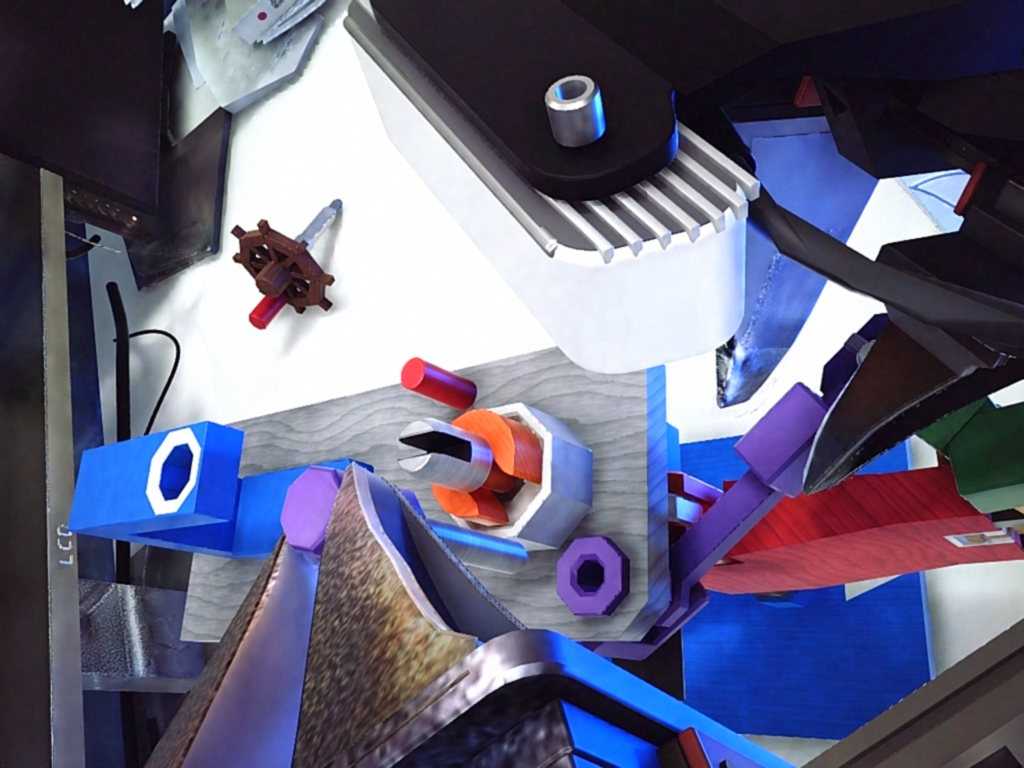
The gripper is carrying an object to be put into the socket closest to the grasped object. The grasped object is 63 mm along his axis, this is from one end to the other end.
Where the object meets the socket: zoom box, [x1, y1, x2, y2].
[410, 470, 660, 720]
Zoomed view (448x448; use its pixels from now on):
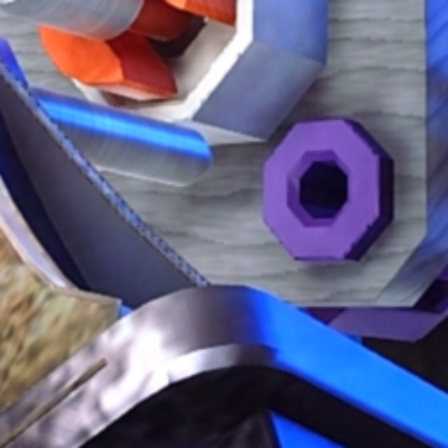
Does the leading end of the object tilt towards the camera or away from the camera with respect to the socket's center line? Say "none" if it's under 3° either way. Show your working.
Leading end at (199, 160)
20 mm back along its center line: (101, 136)
If it were straight, that would be at (92, 135)
The difference has a component of 8.9 px towards the camera
At about 6.68 px/mm, that's 8.9 / 6.68 = 1.3 mm
Its tail end leans asin(1.3 / 20) = 4° that way, so its leading end points away from the camera
Answer: away
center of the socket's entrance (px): (318, 188)
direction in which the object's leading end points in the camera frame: [0.56, 0.29, 0.78]
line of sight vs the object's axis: 34°
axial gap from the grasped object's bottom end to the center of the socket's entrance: 23.0 mm
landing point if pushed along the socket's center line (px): (304, 184)
